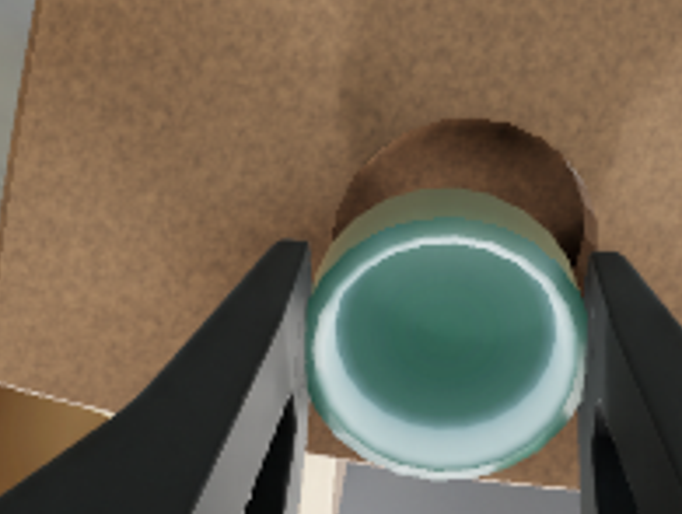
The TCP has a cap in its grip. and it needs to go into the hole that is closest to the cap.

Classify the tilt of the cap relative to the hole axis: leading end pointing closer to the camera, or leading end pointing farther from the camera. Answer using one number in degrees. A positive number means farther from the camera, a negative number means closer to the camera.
+2
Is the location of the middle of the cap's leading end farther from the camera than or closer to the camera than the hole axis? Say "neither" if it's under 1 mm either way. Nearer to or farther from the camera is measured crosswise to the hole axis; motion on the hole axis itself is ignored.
farther
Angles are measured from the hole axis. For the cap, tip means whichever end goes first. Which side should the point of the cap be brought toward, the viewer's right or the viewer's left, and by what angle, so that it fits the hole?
The viewer's left, 5°
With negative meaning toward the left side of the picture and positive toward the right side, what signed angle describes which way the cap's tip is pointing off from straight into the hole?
+5°
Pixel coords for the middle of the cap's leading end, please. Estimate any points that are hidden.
(445, 314)
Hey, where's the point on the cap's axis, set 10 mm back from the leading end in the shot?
(445, 351)
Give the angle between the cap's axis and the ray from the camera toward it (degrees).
21°
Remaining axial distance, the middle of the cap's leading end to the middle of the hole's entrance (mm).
8.7 mm
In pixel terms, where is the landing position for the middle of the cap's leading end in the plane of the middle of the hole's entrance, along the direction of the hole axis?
(437, 287)
